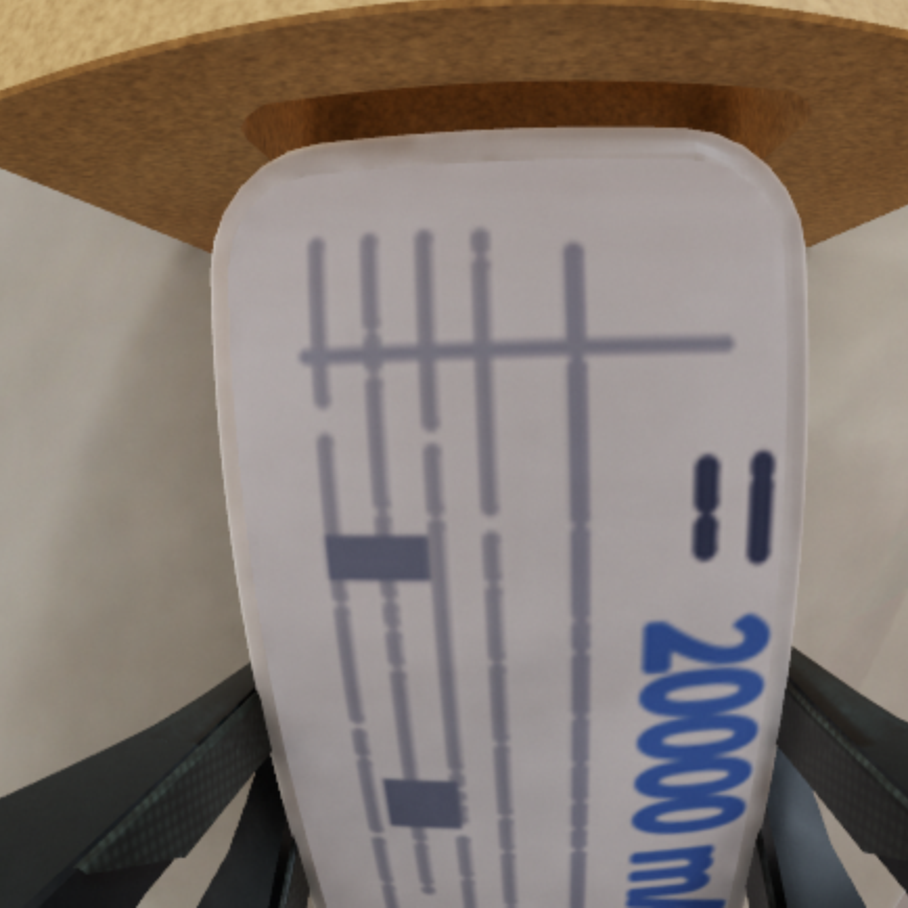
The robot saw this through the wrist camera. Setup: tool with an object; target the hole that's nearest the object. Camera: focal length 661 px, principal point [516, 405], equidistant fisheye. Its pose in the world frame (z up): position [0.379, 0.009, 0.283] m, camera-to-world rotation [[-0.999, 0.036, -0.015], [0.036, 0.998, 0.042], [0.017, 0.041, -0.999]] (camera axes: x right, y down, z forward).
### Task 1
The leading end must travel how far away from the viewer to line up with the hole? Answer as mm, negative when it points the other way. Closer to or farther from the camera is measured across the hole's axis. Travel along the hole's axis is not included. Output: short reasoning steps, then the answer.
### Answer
Leading end at [504, 157], hole at [527, 145]
Gap along the axis ≈ 2.8 mm
Pushed straight in, it lands at [503, 137]
Its miss has a component of 9.1 px toward the viewer
Scale that way ≈ 2.6 px/mm
Offset = 9.1 / 2.6 = 3.5 mm
=> 3.5
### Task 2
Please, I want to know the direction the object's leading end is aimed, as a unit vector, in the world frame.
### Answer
[0.00, -1.00, 0.07]
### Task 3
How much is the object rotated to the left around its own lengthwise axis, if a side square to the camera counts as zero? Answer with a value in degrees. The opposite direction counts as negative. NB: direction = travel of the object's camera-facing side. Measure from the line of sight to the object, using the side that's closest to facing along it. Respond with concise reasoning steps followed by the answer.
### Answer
Across its leading end, its midline runs from [308, 172] to [704, 156]
Square to the camera, that would run from [306, 171] to [702, 158]
So it's rolled about 2° to the left
=> 2
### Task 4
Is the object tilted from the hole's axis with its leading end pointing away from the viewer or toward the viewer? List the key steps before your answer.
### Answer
If it were straight, the object would be seen about 71° from end-on
It's seen about 75° from end-on
Its rear end leans 75 - 71 = 4° away from the viewer, so its leading end points toward the viewer
=> Toward
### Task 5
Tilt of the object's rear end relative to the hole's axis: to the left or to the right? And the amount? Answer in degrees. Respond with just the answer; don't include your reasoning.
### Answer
0°
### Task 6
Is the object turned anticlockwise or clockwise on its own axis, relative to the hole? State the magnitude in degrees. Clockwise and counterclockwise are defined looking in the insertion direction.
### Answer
Anticlockwise, 2°
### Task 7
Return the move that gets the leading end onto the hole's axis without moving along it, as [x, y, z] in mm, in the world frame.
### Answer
[-3.2, 0.0, -3.4]
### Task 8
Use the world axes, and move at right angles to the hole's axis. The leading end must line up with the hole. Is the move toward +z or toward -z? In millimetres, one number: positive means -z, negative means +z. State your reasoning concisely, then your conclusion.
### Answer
Move to the right ≈ 3.1 mm, along [-1.00, 0.00, 0.03]
Move away from the viewer ≈ 3.5 mm, along [-0.03, 0.00, -1.00]
z: 3.1 × 0.03 + 3.5 × -1.0 = -3.4 mm
=> 3.4
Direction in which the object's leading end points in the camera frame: [-0.03, -0.99, -0.11]
